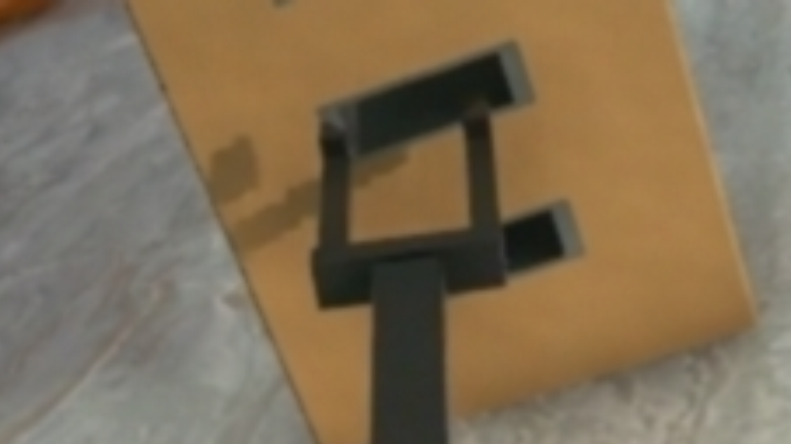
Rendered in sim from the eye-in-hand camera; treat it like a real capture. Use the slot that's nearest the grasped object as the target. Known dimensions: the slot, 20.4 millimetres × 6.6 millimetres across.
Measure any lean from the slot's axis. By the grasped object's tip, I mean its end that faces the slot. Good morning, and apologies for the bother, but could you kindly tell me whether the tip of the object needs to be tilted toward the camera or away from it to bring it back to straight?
Away
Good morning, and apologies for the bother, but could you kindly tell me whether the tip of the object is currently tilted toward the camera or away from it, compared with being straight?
Toward
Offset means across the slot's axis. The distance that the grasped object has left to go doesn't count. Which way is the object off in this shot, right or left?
It's off to the left.
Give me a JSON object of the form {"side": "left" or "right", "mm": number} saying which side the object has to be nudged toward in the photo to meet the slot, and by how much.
{"side": "right", "mm": 2}
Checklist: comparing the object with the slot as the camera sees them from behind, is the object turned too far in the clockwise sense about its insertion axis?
Yes
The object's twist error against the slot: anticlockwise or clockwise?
The twist error is clockwise.
